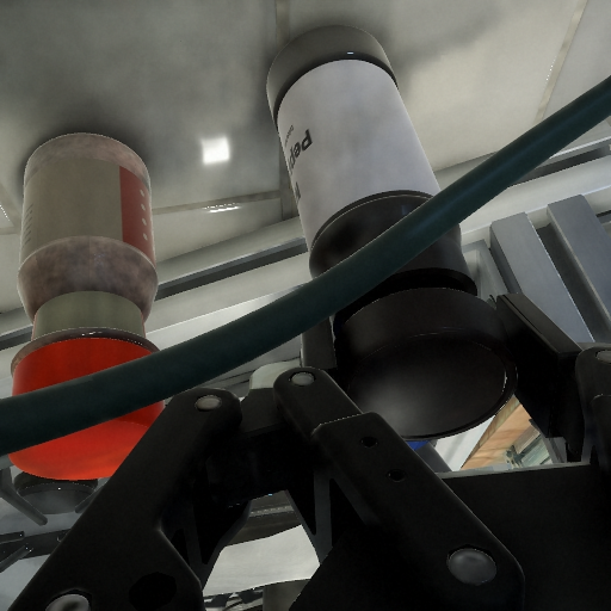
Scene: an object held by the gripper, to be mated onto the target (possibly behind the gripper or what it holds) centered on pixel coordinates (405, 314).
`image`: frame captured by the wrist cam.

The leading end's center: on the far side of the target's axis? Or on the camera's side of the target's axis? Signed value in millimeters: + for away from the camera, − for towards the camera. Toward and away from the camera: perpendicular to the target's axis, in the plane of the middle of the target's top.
+0.1
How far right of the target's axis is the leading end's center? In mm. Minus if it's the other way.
+0.1
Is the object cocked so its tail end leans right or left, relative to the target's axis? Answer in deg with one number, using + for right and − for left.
-5
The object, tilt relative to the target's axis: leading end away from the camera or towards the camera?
away
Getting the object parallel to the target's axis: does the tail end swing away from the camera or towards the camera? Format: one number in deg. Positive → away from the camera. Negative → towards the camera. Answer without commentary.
+14
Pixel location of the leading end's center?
(417, 349)
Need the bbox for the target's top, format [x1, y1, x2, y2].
[333, 267, 477, 353]
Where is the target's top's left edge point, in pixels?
(334, 338)
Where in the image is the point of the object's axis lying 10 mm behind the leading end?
(424, 380)
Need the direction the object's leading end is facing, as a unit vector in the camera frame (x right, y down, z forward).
[-0.04, -0.70, 0.71]
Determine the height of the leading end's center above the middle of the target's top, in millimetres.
11.2 mm
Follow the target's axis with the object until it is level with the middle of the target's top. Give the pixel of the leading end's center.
(405, 314)
